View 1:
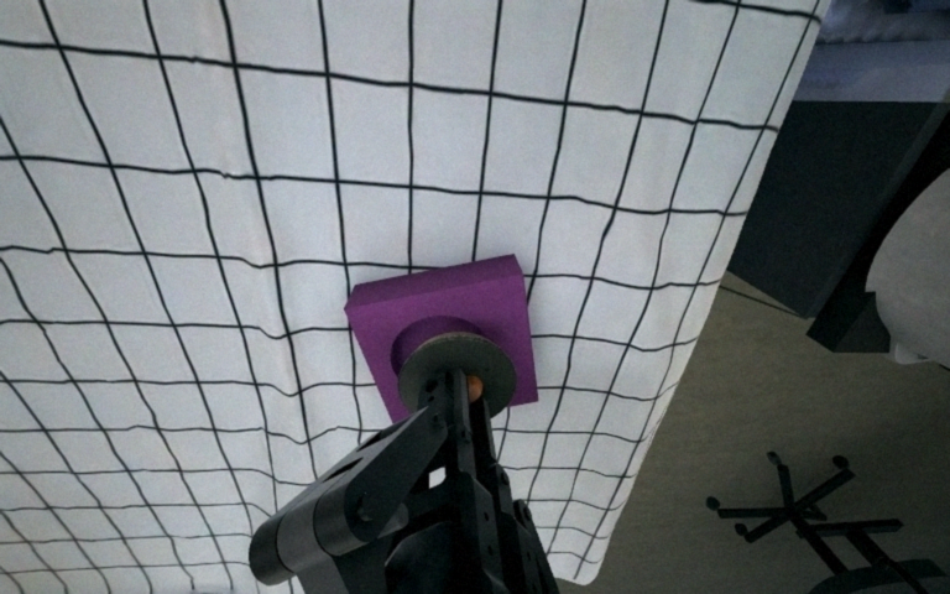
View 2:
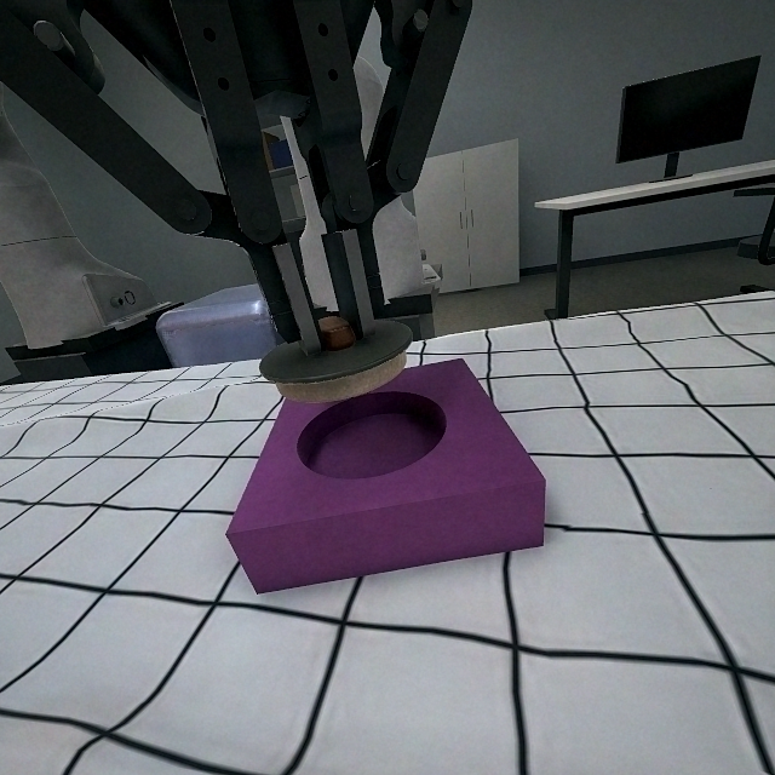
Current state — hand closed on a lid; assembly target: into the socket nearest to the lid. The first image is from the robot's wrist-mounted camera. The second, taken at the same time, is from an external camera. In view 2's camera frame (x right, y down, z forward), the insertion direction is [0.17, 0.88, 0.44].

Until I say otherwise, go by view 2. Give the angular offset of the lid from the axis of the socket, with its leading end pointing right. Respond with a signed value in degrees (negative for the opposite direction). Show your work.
Leading end at [343, 371]
20 mm back along its center line: [330, 324]
If it were straight, that would be at [331, 324]
The difference has a component of 0.4 px left
At about 2.63 px/mm, that's 0.4 / 2.63 = 0.2 mm
Its back end leans asin(0.2 / 20) = 1° that way, so its leading end points right
Final answer: +1
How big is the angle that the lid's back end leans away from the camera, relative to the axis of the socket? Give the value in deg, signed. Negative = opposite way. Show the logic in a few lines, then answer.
Leading end at [343, 371]
20 mm back along its center line: [330, 324]
If it were straight, that would be at [331, 324]
The difference has a component of 0.1 px away from the camera
At about 0.66 px/mm, that's 0.1 / 0.66 = 0.2 mm
Its back end leans asin(0.2 / 20) = 1° that way, so its leading end points toward the camera
Final answer: +1
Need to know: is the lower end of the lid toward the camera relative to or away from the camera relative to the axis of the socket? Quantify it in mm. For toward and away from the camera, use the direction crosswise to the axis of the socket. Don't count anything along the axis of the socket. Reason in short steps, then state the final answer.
View 2: leading end at [343, 371], socket at [371, 427]
View 1: leading end at [457, 371], socket at [442, 358]
Let g be the gap along the axis, d the offset away from view 2's camera, and s the offset to the right in view 2
s ≈ -5.8 mm
In view 2 it looks 24.7 mm out along the axis: 0.85 g + 0.53 d + 0.01 s = 24.7
In view 1 it looks 8.1 mm across the axis (right is positive): 0.94 d + 0.34 s = 8.1
Solving: g = 22.4 mm, d = 10.7 mm
Final answer: away, 10.7 mm
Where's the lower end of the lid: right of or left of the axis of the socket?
left
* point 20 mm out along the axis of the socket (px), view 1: [441, 381]
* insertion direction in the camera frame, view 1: [-0.08, -0.49, 0.87]
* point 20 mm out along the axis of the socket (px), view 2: [361, 384]
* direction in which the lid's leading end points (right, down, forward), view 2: [0.18, 0.88, 0.43]
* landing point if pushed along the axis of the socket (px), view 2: [354, 417]
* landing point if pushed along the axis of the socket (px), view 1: [455, 346]
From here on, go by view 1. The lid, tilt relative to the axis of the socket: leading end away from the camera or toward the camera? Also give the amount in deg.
away, 1 degree
